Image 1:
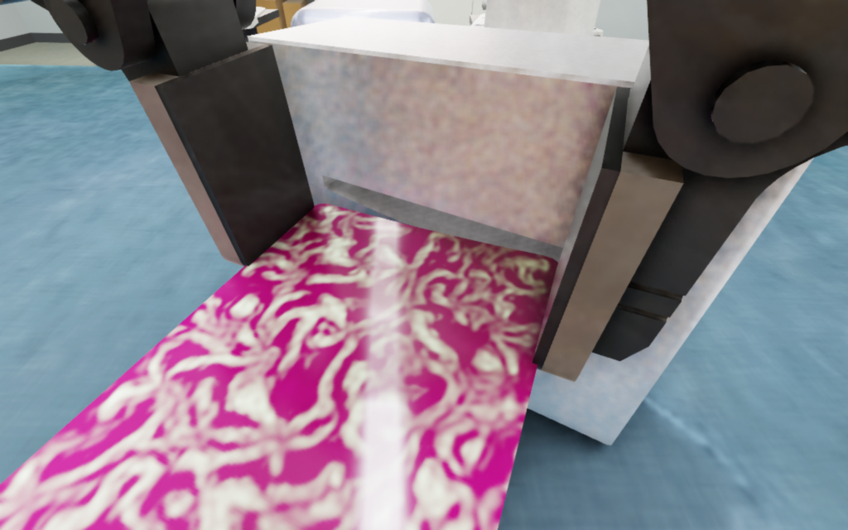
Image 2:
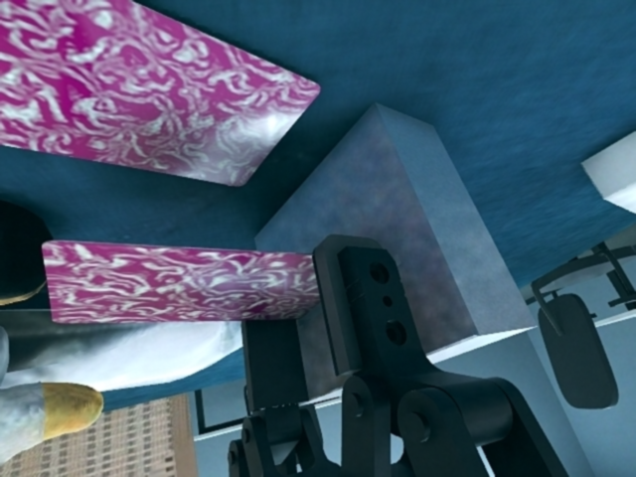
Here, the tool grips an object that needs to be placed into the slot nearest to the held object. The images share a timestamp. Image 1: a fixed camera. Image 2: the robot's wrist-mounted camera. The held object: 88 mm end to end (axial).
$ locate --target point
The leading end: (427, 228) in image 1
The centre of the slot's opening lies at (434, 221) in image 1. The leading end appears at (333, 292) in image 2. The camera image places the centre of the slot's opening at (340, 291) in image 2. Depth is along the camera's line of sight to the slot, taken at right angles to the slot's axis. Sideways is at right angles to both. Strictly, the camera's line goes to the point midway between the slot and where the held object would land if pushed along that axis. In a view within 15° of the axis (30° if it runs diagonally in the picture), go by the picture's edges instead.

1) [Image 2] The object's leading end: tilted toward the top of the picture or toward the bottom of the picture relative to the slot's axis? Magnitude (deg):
Down, 2°

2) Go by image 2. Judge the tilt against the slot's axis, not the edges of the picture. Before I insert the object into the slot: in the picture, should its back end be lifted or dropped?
Dropped

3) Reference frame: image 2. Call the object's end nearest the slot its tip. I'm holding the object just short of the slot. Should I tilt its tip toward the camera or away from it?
Away from the camera.

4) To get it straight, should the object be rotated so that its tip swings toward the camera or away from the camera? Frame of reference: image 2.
Away from the camera
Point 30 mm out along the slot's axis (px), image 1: (352, 308)
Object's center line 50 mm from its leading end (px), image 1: (277, 452)
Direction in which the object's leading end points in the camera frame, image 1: [0.40, -0.65, 0.65]
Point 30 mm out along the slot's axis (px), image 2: (271, 293)
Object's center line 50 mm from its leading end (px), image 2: (197, 290)
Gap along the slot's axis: 3 mm
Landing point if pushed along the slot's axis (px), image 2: (340, 292)
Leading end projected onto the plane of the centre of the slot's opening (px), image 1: (434, 221)
